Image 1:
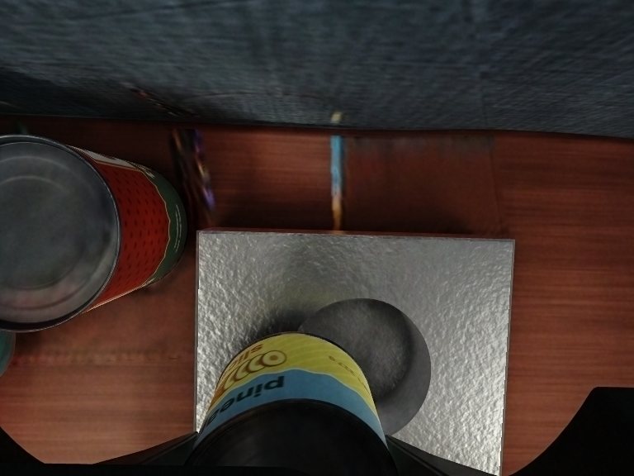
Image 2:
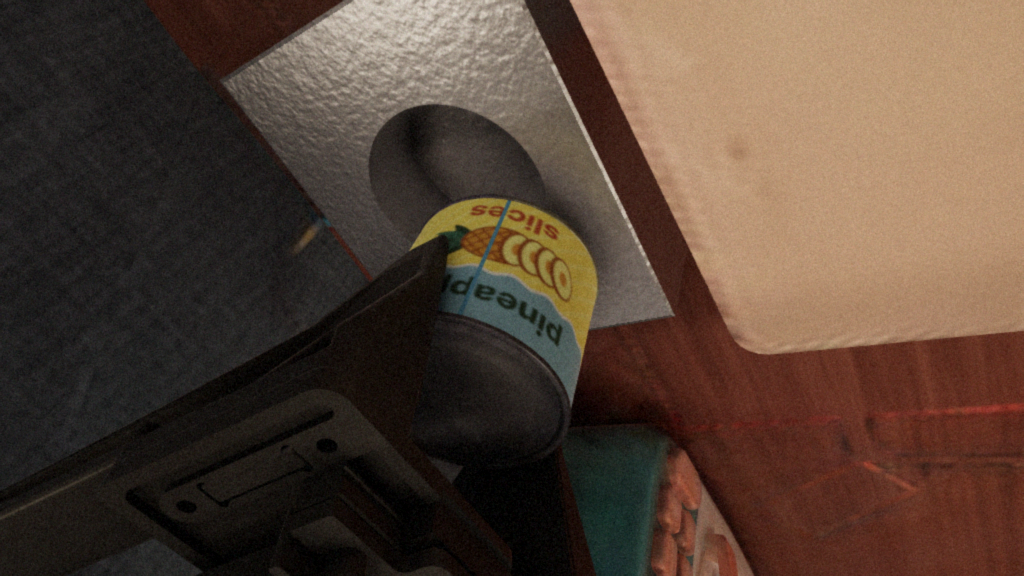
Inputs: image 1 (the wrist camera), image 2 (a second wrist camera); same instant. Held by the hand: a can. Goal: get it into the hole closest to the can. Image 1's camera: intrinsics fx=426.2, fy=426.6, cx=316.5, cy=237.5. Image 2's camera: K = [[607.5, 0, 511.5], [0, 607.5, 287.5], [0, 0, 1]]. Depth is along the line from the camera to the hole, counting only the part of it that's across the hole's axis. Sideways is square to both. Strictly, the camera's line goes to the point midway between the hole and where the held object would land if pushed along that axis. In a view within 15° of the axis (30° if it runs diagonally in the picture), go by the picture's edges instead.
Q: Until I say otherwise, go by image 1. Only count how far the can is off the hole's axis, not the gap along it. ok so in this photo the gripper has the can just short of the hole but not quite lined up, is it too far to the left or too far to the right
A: too far to the left
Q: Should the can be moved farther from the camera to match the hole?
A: No
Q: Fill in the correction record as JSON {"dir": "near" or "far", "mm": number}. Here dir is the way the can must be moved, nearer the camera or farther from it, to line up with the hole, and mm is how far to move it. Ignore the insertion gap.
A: {"dir": "near", "mm": 4.3}
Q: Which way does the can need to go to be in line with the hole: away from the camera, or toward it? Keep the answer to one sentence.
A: It needs to go toward the camera.
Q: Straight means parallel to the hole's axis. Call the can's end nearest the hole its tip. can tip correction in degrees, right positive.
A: -2.1
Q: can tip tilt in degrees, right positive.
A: 2.1
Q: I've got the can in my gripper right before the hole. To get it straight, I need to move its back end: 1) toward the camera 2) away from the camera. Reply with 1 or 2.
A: 1
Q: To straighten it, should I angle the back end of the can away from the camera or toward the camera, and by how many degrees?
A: Toward the camera, 3.9 degrees
